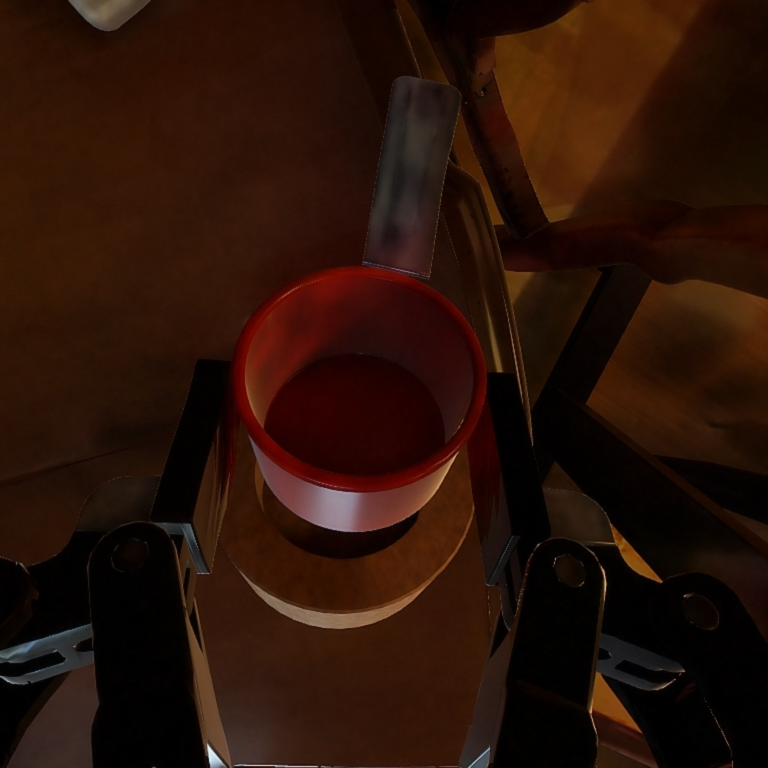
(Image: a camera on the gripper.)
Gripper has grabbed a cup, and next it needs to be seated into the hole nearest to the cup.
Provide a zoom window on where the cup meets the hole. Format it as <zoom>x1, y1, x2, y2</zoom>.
<zoom>210, 230, 590, 610</zoom>
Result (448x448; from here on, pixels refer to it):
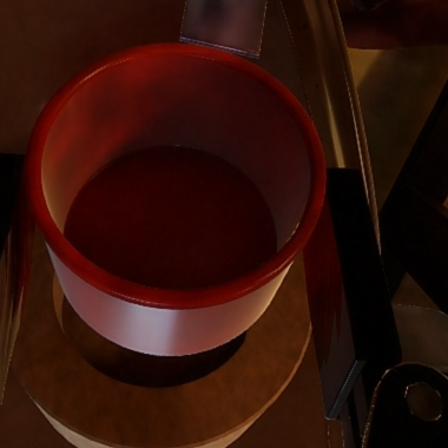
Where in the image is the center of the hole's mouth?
(158, 281)
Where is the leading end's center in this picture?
(170, 242)
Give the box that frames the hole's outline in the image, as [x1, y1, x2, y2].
[53, 189, 260, 386]
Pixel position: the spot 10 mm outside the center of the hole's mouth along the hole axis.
(159, 267)
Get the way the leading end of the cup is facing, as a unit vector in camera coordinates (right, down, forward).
[-0.08, 0.48, 0.88]
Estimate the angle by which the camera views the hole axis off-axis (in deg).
19 deg
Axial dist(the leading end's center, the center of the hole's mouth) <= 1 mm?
no
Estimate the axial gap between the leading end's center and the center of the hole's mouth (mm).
23.4 mm
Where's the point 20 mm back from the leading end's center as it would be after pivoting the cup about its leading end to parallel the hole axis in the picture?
(174, 201)
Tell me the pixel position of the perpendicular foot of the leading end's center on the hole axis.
(160, 245)
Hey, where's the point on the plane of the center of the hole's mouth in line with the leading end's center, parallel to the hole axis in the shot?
(166, 278)
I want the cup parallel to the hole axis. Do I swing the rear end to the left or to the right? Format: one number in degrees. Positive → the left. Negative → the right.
0
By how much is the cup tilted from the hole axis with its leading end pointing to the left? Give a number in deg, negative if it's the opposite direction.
0
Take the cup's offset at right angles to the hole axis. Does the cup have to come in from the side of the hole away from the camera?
Yes
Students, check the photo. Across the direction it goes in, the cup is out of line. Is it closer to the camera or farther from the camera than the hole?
Farther
